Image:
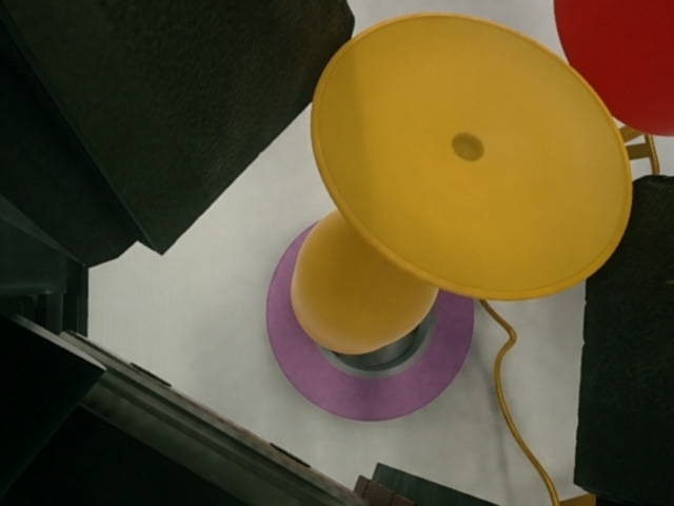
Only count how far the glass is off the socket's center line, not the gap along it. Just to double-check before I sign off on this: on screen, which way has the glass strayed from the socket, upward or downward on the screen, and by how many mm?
Upward, 13.1 mm
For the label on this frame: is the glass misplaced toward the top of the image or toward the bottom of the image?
Top
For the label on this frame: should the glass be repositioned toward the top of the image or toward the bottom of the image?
Bottom
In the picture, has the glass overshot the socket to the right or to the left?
It has overshot to the left.
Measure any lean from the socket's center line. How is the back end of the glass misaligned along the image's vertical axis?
Tilted up
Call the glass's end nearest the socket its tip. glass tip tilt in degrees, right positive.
-2
